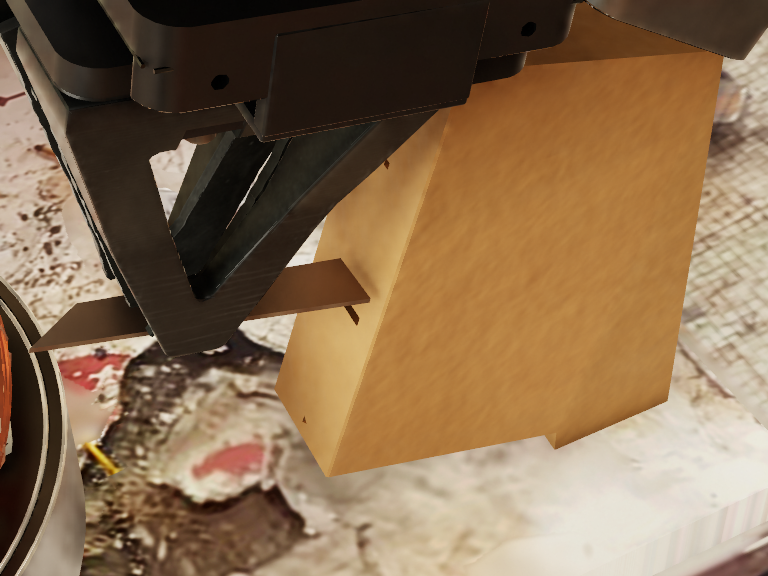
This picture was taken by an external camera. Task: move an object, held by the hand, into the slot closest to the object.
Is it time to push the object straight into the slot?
No. Turn the object 2° clockwise, as seen from its rear end. Shift the object 3.3 mm toward the bottom of the picture and 10.2 mm away from the viewer. Then push it straight in.
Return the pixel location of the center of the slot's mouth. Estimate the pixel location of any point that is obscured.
[343, 299]
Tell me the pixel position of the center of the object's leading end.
[355, 280]
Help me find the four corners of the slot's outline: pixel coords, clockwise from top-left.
[330, 272], [359, 318], [356, 326], [327, 280]
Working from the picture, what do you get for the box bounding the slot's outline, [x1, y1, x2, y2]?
[327, 272, 359, 326]
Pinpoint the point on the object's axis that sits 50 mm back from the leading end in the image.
[104, 323]
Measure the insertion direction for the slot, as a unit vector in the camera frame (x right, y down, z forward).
[0.86, -0.12, 0.49]
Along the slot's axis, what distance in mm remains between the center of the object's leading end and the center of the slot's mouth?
2.5 mm
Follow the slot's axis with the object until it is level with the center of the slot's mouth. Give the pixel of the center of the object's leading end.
[366, 278]
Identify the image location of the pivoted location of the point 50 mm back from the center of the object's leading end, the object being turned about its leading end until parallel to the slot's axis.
[103, 314]
